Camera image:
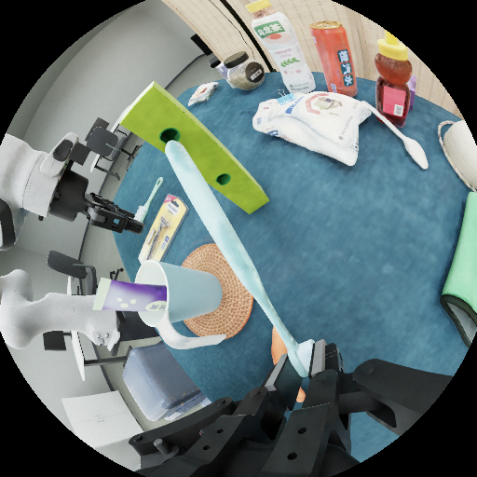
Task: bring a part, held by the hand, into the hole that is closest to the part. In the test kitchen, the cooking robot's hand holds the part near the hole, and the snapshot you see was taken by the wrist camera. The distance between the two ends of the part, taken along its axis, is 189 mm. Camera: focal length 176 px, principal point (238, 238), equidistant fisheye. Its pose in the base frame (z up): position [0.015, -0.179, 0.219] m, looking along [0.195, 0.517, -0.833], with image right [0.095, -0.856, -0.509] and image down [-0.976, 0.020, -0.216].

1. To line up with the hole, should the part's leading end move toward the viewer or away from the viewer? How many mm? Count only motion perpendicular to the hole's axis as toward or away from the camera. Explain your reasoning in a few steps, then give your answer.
Leading end at (170, 143), hole at (169, 137)
Gap along the axis ≈ 11.4 mm
Pushed straight in, it lands at (169, 137)
Its miss has a component of 0.4 px away from the viewer
Scale that way ≈ 1.06 px/mm
Offset = 0.4 / 1.06 = 0.4 mm
Final answer: 0.4 mm toward

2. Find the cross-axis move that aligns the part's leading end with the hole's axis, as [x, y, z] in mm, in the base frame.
[0.2, -0.3, 0.2]

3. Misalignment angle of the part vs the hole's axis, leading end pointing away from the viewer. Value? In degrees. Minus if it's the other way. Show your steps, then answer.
Leading end at (170, 143)
50 mm back along its center line: (198, 192)
If it were straight, that would be at (178, 185)
The difference has a component of 15.7 px away from the viewer
At about 1.21 px/mm, that's 15.7 / 1.21 = 13.0 mm
Its tail end leans asin(13.0 / 50) = 15° that way, so its leading end points toward the viewer
Final answer: -15

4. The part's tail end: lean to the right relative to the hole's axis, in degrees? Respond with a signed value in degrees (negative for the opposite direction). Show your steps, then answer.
Leading end at (170, 143)
50 mm back along its center line: (198, 192)
If it were straight, that would be at (178, 185)
The difference has a component of 18.5 px to the right
At about 1.69 px/mm, that's 18.5 / 1.69 = 10.9 mm
Its tail end leans asin(10.9 / 50) = 13° that way, so its leading end points to the left
Final answer: 13

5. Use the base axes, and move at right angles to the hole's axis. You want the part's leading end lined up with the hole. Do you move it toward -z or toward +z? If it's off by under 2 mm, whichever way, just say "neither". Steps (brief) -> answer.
Move to the right ≈ 0.1 mm, along [0.40, -0.67, -0.62]
Move away from the viewer ≈ -0.4 mm, along [-0.32, 0.53, -0.78]
z: 0.1 × -0.62 + -0.4 × -0.78 = 0.3 mm
Final answer: neither

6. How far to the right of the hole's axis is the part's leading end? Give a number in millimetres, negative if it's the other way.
-0.1

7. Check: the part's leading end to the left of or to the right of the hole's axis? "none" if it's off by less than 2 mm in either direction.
none

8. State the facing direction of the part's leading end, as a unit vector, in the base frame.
[0.80, 0.49, 0.34]
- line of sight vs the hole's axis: 26 degrees
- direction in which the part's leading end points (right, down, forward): [-0.52, -0.85, 0.13]
